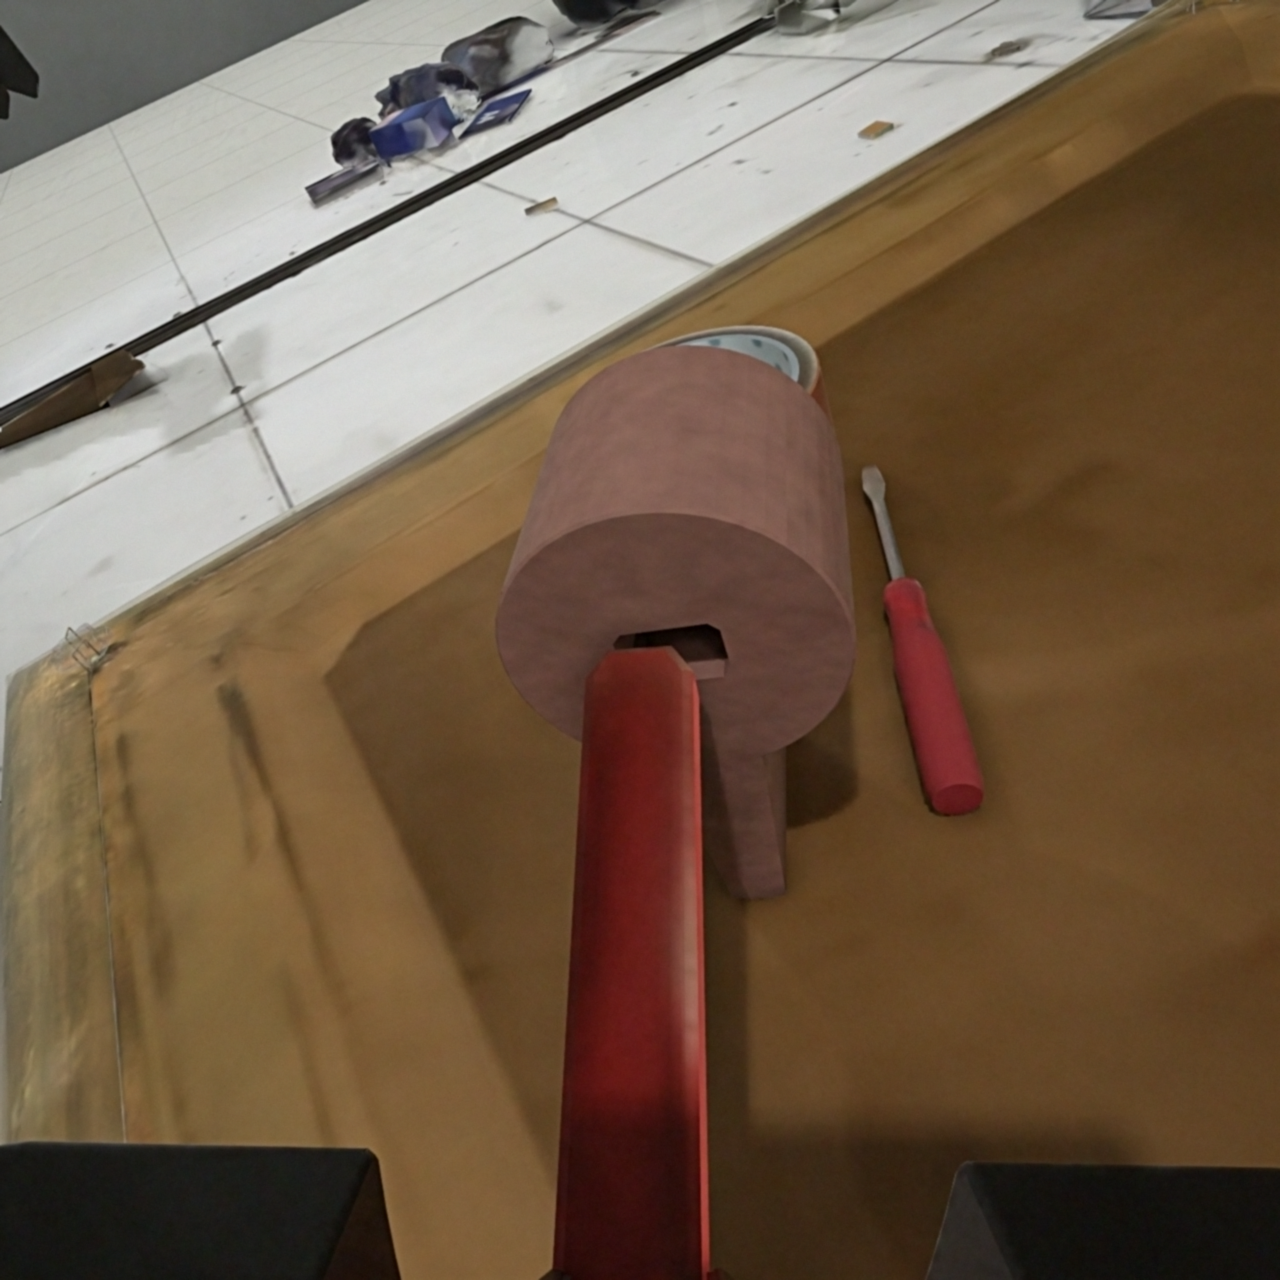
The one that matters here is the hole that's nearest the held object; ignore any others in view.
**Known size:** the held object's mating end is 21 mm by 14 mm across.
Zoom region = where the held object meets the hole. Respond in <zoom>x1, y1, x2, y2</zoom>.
<zoom>280, 390, 920, 1030</zoom>
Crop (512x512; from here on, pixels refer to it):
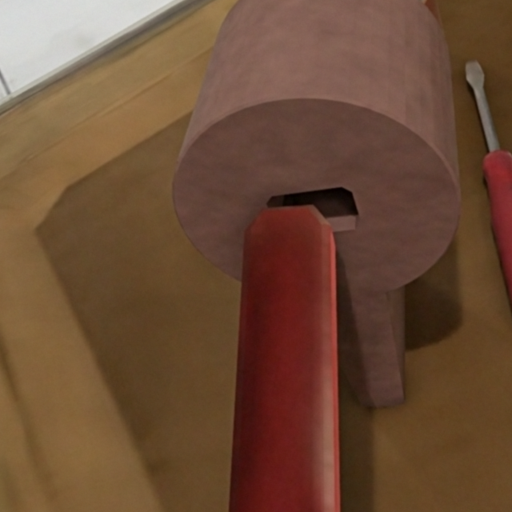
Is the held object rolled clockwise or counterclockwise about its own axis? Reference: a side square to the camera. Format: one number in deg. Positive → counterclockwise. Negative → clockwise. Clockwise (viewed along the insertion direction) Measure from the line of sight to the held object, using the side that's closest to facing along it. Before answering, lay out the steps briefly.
Across its leading end, its midline runs from (262, 218) to (319, 215)
Square to the camera, that would run from (261, 216) to (320, 217)
So it's rolled about 10° counterclockwise
So: 10
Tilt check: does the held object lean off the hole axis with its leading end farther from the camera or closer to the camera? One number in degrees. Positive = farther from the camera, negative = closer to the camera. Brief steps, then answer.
If it were straight, the held object would be seen about 46° from end-on
It's seen about 58° from end-on
Its tail end leans 58 - 46 = 12° farther from the camera, so its leading end points closer to the camera
So: -12
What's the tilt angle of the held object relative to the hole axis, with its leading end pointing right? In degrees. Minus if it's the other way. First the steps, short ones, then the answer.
Leading end at (291, 217)
50 mm back along its center line: (285, 418)
If it were straight, that would be at (265, 393)
The difference has a component of 22.8 px right
At about 4.87 px/mm, that's 22.8 / 4.87 = 4.7 mm
Its tail end leans asin(4.7 / 50) = 5° that way, so its leading end points left
So: -5
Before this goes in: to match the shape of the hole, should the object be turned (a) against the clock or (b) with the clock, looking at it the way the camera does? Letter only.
a
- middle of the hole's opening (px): (313, 212)
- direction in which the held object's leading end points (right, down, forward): [0.03, -0.84, 0.55]
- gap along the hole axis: 2.2 mm
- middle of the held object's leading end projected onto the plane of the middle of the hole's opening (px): (291, 210)
